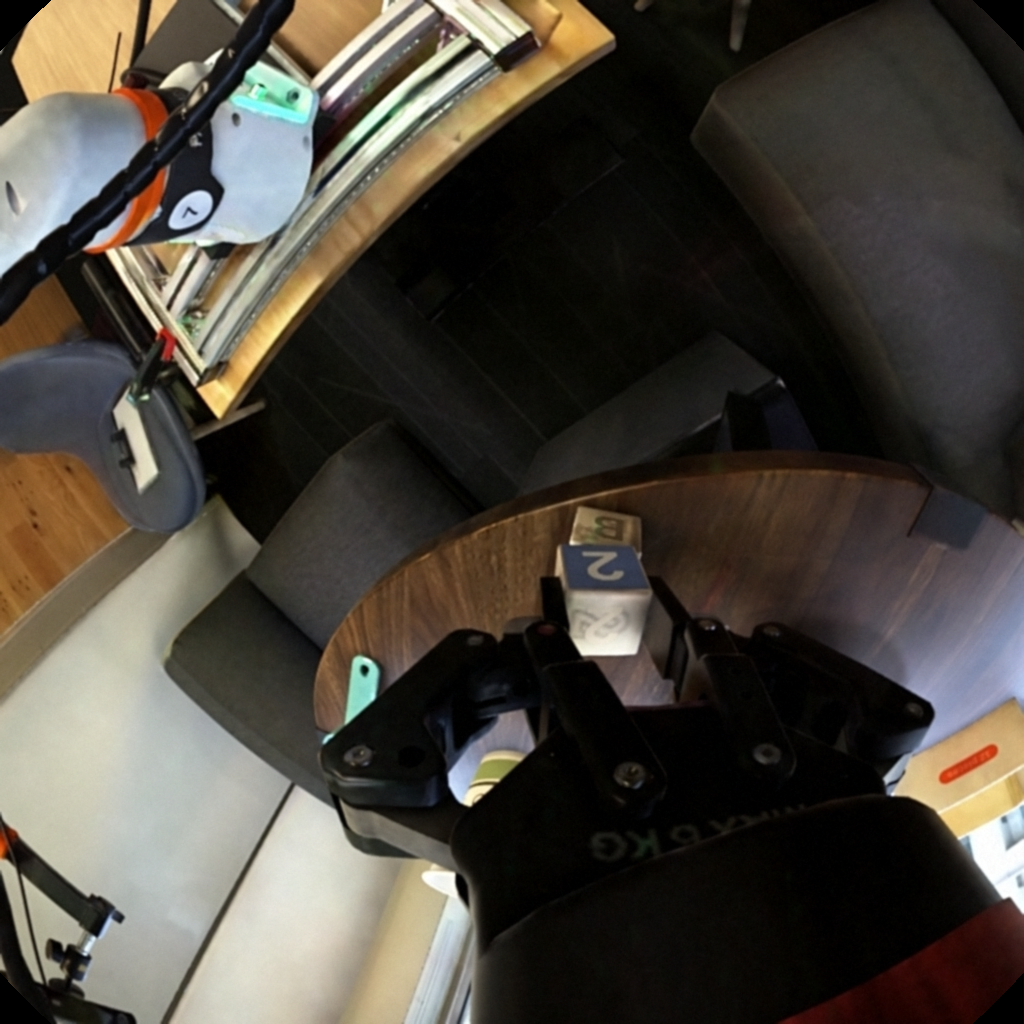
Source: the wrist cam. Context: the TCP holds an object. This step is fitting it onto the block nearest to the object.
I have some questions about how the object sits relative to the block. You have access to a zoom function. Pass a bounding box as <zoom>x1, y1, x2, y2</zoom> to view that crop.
<zoom>490, 460, 710, 680</zoom>
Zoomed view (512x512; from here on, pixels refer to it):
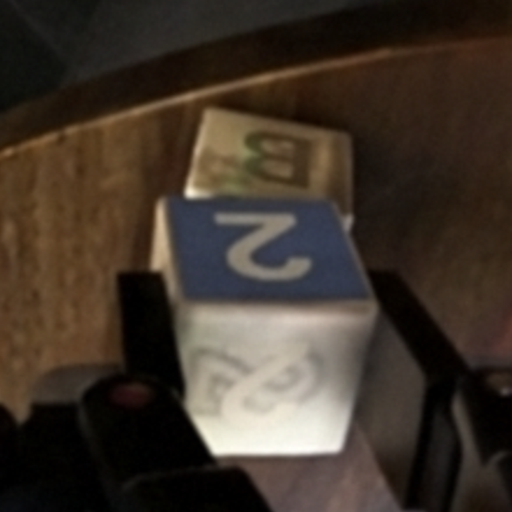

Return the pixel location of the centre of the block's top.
[254, 267]

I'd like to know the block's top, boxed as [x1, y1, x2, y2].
[164, 186, 352, 341]

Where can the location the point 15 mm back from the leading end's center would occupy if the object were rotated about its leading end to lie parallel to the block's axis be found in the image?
[228, 328]

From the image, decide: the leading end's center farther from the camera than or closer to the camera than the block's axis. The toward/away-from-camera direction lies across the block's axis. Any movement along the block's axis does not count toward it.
closer

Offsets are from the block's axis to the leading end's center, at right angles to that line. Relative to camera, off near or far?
Near

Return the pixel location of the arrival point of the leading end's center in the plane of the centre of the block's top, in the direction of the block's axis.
[243, 225]

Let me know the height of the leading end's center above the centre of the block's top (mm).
13

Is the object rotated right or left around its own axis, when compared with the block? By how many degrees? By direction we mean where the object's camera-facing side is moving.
2.8° left

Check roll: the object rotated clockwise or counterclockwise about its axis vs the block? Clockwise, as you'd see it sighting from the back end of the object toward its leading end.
counterclockwise

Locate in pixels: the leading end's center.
[237, 270]

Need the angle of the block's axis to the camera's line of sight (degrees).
37.7

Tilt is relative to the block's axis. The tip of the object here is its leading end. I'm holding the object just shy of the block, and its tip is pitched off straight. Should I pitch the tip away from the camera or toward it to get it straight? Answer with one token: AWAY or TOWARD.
TOWARD

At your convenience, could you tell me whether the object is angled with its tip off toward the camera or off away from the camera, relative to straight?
Away

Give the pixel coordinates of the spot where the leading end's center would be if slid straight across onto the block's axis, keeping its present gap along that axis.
[249, 313]

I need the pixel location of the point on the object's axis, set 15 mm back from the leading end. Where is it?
[250, 325]

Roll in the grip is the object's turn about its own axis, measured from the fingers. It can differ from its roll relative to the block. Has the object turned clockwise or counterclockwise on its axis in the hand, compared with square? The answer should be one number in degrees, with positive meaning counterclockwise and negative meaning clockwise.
-1.2

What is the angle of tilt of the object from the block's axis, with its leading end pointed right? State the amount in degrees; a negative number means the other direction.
-13.3

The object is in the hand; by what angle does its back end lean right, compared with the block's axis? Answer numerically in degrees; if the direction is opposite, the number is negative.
13.3

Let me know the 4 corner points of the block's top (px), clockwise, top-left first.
[187, 186], [352, 217], [316, 341], [164, 312]
